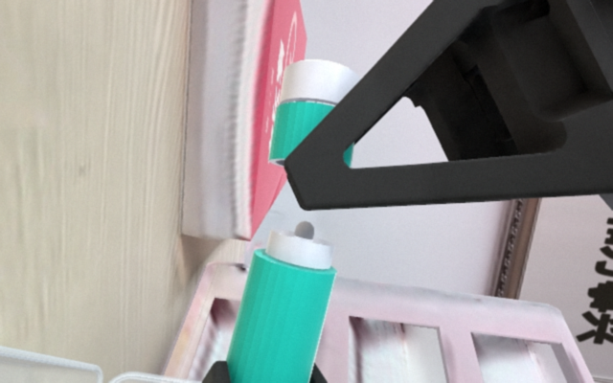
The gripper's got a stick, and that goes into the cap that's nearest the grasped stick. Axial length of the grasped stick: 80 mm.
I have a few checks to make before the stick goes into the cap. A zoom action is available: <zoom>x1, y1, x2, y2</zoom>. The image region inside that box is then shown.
<zoom>120, 73, 430, 383</zoom>
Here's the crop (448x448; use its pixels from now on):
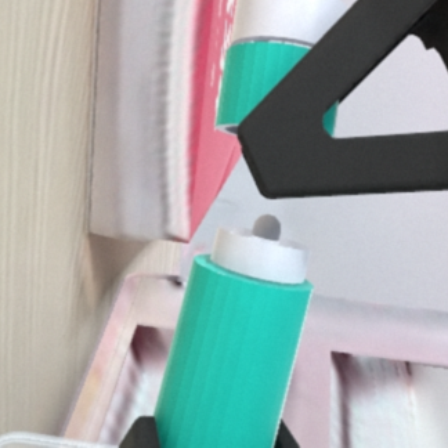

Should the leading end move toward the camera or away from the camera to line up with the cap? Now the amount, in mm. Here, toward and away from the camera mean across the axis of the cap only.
Unclear from this view: probably between 1.0 mm toward and 10.0 mm away. I'd look again from closer, or from another side.

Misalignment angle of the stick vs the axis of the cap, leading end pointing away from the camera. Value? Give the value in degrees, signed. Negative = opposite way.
-1.6

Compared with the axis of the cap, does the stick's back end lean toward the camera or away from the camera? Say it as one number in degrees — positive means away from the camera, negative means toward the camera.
+1.6

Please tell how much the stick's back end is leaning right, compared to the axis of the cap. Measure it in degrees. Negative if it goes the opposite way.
-6.2
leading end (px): [270, 214]
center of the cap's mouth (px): [274, 135]
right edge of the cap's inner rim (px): [323, 142]
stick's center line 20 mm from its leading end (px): [246, 309]
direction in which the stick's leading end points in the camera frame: [0.25, -0.97, 0.03]
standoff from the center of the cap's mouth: 16.6 mm
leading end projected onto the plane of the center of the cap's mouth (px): [281, 135]
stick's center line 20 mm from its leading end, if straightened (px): [256, 311]
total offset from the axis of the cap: 2.7 mm
